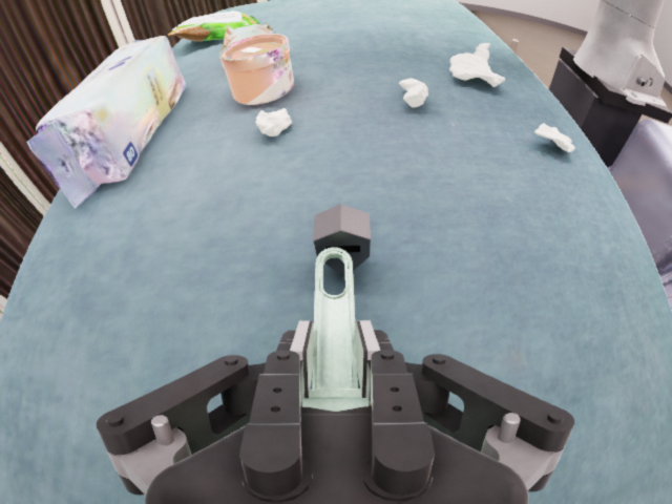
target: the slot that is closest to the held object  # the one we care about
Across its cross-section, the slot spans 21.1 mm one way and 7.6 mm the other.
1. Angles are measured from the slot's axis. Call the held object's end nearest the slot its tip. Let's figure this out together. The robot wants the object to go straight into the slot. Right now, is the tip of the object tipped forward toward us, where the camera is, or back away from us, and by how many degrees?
Forward toward us, 4 degrees.
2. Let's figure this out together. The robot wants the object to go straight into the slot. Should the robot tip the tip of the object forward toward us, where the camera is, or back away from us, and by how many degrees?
Back away from us, 4 degrees.
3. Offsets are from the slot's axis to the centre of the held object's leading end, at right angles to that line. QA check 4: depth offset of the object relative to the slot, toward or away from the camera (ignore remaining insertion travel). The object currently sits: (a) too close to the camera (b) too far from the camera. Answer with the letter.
a
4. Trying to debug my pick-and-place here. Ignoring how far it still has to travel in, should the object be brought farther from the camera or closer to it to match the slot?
Farther
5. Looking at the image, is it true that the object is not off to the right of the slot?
Yes
